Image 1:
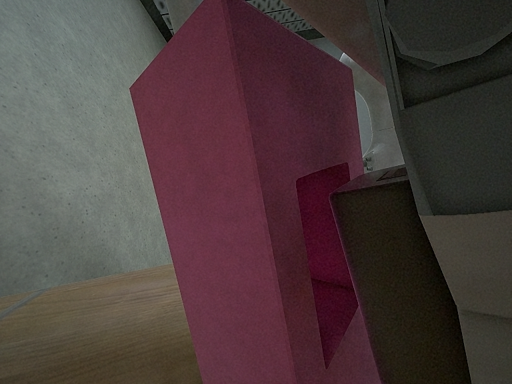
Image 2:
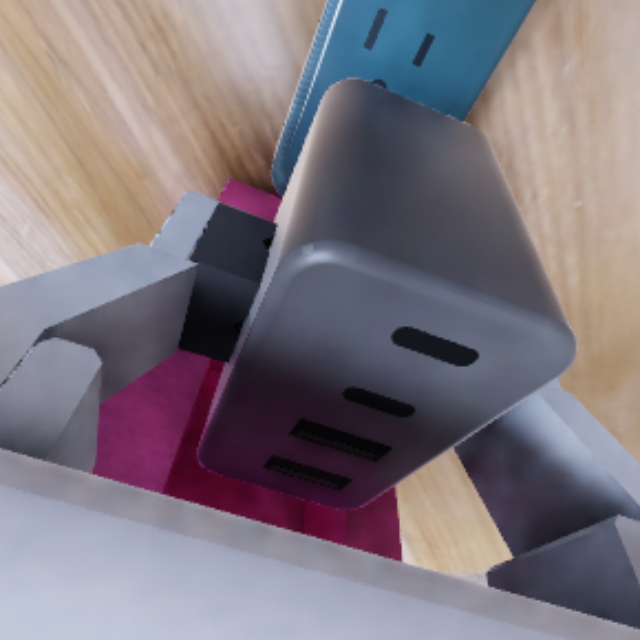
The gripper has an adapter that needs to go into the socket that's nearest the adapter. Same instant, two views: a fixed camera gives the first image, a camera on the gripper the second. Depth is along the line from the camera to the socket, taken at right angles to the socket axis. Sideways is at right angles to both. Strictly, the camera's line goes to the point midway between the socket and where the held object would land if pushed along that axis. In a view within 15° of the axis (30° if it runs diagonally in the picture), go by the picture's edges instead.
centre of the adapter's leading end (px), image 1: [365, 263]
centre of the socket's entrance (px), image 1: [338, 250]
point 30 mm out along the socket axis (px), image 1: [502, 273]
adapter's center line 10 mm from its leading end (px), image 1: [413, 265]
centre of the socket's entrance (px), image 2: [275, 412]
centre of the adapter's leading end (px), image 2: [291, 386]
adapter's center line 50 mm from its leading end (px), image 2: [422, 188]
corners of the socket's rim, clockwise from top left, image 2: [226, 314], [346, 358], [345, 554], [159, 498]
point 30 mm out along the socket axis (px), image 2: [334, 313]
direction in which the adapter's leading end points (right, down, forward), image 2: [-0.32, 0.65, 0.69]
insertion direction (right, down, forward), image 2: [-0.35, 0.73, 0.59]
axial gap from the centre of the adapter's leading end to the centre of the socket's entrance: 7 mm
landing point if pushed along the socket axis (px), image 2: [280, 405]
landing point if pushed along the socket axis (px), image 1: [338, 258]
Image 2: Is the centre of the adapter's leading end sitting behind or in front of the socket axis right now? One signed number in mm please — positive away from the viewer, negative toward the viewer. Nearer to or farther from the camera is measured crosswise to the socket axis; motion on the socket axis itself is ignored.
2
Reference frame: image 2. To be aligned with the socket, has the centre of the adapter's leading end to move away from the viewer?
no
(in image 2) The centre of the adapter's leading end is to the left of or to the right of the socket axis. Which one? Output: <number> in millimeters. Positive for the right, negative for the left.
0
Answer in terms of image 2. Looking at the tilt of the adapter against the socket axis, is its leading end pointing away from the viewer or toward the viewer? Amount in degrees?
away, 8°
